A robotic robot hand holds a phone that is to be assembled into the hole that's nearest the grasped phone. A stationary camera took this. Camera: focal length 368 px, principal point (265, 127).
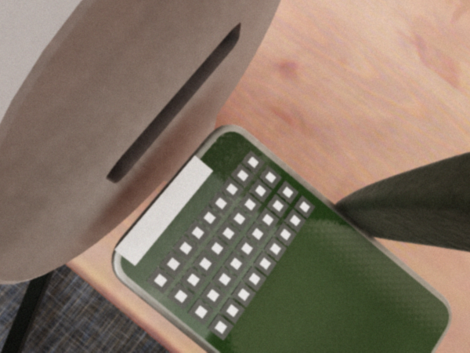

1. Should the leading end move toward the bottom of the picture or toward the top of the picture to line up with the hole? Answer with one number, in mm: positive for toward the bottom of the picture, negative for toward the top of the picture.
-22.3
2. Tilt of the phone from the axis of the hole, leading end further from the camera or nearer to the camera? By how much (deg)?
13° nearer
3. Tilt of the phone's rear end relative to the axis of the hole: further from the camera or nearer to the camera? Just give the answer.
Further
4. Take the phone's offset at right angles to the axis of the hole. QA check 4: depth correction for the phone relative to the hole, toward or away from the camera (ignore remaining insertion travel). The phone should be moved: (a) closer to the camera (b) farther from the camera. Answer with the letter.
a
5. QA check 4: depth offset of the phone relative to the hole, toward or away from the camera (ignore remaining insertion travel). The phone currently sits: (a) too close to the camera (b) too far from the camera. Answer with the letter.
b
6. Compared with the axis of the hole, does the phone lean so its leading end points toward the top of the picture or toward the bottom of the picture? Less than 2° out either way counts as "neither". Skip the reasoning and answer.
Up
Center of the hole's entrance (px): (180, 99)
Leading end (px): (165, 184)
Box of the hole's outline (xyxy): [106, 25, 240, 182]
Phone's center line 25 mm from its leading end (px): (229, 234)
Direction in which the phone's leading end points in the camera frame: [-0.75, -0.64, -0.15]
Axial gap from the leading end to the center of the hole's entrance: 9.3 mm
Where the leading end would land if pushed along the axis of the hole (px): (140, 166)
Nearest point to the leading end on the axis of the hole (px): (207, 118)
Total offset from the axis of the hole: 24.4 mm
